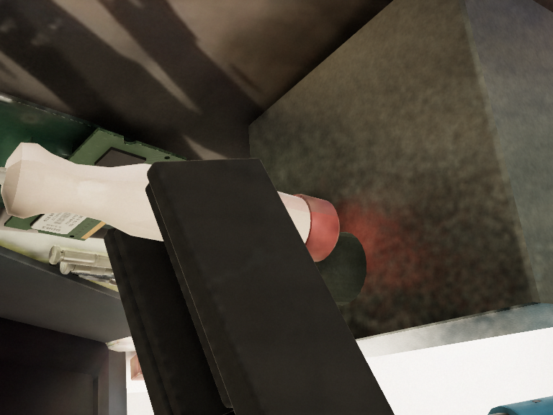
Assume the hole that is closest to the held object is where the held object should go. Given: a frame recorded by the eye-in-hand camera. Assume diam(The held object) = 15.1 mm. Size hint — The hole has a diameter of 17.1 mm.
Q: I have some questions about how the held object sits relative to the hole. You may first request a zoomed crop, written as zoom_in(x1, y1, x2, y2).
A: zoom_in(70, 40, 380, 350)
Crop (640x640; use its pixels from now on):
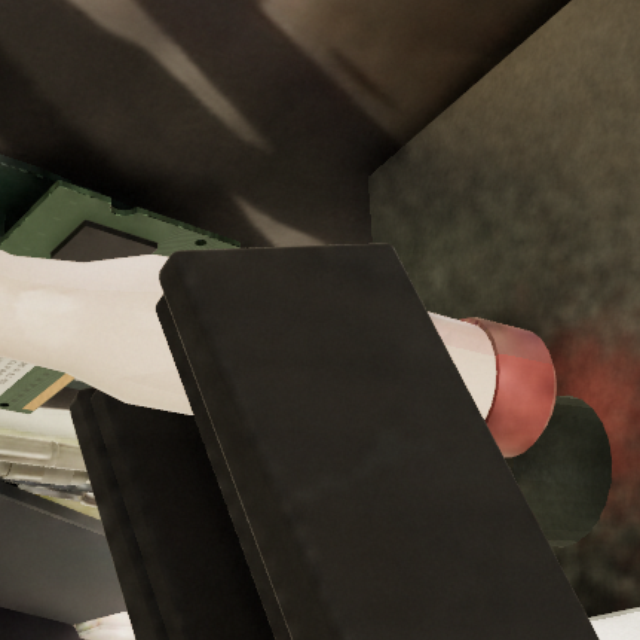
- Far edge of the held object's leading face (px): (484, 392)

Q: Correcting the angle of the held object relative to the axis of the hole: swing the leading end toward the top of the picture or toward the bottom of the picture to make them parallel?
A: Up

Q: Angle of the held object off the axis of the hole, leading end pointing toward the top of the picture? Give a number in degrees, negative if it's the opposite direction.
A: -1.5
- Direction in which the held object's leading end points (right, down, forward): [0.83, 0.16, 0.53]
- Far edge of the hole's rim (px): (513, 463)
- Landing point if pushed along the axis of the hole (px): (548, 398)
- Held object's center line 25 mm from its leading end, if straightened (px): (332, 368)
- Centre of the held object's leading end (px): (522, 394)

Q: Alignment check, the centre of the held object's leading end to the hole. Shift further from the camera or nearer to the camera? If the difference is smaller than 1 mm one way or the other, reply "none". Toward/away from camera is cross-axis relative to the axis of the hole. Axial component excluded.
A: Nearer

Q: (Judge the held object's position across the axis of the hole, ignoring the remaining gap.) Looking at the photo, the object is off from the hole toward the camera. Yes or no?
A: No

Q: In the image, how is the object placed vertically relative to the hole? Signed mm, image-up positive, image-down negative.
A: +8.1 mm

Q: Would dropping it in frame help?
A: Yes
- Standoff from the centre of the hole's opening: 3.9 mm
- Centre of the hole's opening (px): (559, 470)
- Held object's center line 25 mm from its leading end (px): (332, 361)
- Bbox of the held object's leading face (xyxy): [484, 331, 565, 458]
